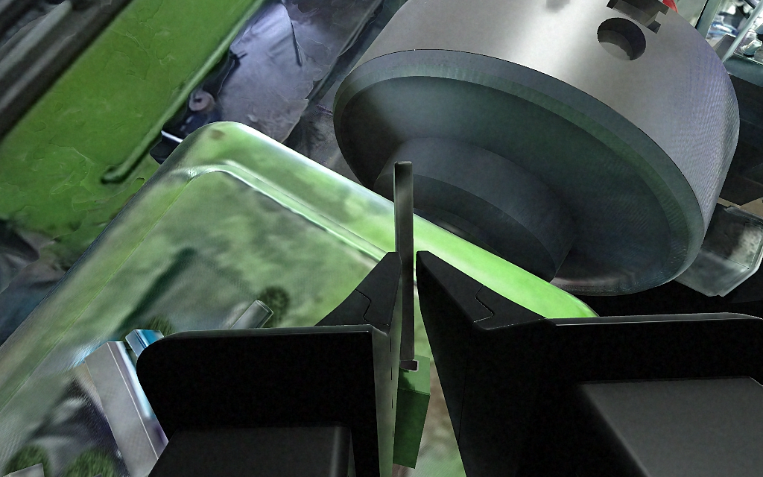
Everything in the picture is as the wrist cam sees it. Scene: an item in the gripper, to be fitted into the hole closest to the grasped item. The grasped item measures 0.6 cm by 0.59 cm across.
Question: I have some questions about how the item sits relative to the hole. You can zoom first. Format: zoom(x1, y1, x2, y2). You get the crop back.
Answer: zoom(340, 290, 470, 420)
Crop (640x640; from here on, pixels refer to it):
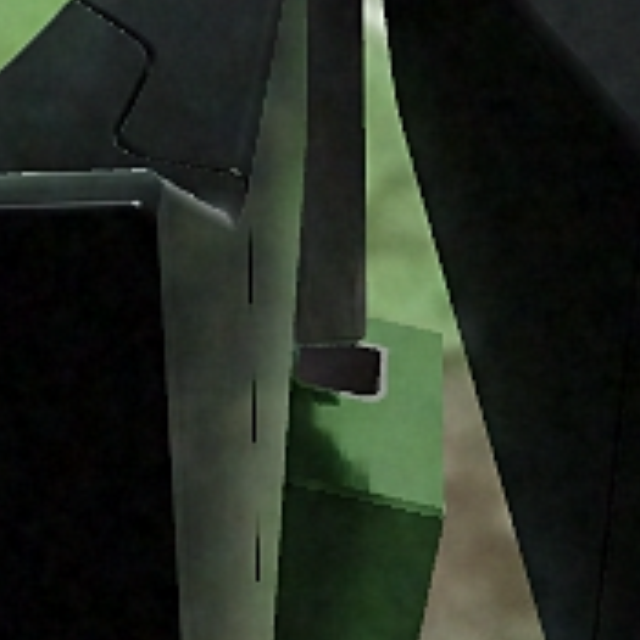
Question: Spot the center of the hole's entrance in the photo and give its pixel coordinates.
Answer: (339, 365)
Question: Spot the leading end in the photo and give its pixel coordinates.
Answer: (326, 328)
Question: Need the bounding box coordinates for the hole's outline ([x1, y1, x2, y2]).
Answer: [295, 333, 381, 399]
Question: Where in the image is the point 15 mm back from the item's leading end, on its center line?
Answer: (323, 156)
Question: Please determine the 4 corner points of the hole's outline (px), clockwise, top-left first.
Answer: (302, 333), (381, 350), (378, 399), (295, 381)
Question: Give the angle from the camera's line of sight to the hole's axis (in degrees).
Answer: 56
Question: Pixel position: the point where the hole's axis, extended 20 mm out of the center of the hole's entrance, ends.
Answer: (380, 144)
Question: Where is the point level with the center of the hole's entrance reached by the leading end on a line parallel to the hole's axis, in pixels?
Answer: (315, 388)
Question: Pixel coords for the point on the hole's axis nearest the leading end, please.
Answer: (350, 306)
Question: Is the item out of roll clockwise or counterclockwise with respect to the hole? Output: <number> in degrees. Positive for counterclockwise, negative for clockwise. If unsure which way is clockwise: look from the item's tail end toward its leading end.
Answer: 12
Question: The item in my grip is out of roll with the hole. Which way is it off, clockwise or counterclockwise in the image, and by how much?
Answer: Counterclockwise, by 12°.
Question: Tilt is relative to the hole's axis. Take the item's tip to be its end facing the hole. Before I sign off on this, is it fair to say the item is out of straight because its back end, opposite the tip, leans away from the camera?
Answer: No
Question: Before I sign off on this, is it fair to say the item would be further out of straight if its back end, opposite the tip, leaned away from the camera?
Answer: No
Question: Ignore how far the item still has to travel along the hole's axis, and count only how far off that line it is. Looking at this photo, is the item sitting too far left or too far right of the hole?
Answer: It's sitting too far left.
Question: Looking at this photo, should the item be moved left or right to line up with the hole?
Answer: It should be moved right.
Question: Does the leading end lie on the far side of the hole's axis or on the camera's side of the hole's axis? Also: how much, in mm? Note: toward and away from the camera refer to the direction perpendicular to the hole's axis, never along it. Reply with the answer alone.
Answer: 3.8 mm to the camera's side
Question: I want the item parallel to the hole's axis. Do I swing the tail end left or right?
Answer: right
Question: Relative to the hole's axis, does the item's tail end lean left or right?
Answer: left
